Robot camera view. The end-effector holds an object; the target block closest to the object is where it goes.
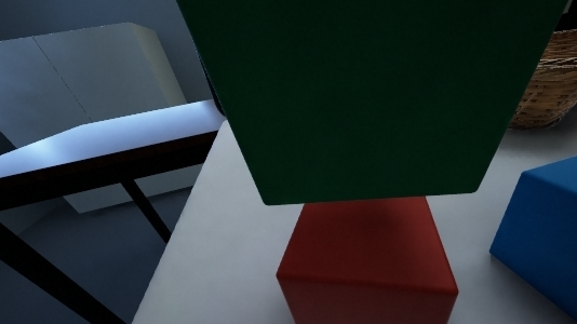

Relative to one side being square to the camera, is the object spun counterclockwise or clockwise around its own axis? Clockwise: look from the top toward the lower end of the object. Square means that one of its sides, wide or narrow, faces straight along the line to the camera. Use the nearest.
Counterclockwise
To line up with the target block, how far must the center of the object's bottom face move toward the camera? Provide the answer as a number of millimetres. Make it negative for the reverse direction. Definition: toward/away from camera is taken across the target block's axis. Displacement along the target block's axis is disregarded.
6.2
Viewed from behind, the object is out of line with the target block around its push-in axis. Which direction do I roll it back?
Clockwise
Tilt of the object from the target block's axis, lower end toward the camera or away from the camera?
Away
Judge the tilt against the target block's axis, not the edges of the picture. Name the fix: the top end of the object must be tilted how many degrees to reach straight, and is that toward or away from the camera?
9 degrees away from the camera
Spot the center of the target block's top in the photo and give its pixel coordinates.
[360, 222]
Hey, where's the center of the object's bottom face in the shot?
[355, 148]
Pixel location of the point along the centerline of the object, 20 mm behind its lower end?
[354, 81]
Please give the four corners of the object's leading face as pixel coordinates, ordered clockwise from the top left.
[290, 123], [416, 108], [478, 195], [263, 208]
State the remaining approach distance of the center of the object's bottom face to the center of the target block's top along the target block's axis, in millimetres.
25.7 mm
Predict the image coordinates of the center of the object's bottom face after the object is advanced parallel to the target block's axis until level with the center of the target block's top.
[358, 211]
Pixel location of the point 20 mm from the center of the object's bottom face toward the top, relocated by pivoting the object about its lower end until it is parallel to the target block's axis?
[352, 79]
